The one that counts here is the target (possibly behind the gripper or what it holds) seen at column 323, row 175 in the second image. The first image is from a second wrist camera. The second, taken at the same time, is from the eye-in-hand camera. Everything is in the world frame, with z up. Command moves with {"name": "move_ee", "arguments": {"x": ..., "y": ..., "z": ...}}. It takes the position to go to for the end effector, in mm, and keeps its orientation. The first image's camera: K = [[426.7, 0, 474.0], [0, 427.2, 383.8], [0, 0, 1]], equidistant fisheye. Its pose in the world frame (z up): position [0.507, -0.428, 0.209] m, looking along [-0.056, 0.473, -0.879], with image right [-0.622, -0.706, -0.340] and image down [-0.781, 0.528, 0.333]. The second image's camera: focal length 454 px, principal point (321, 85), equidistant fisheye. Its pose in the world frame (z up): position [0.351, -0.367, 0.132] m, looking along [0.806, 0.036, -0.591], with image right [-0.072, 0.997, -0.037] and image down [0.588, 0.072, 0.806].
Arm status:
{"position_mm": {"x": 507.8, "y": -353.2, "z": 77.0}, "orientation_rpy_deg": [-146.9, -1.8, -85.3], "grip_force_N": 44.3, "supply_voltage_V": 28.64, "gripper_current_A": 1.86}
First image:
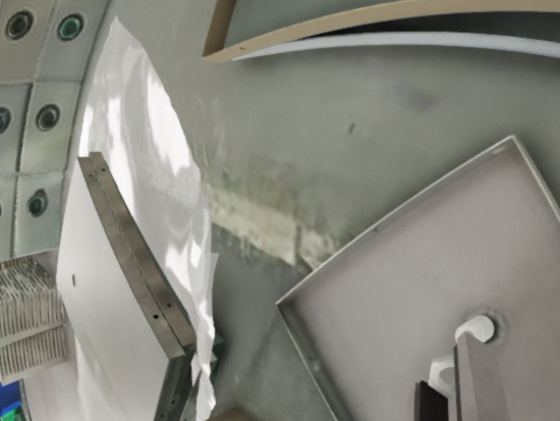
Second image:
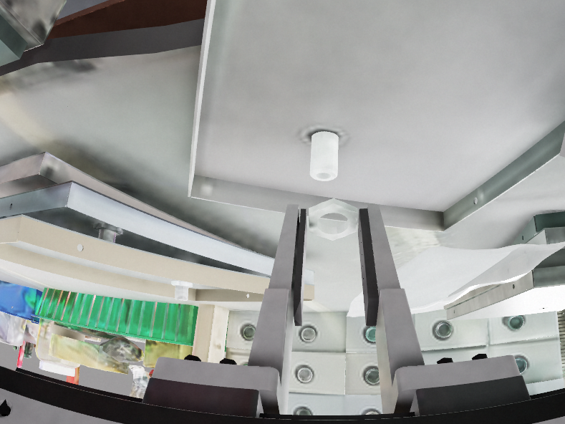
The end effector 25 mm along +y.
{"name": "move_ee", "arguments": {"x": 507.8, "y": -328.2, "z": 77.0}}
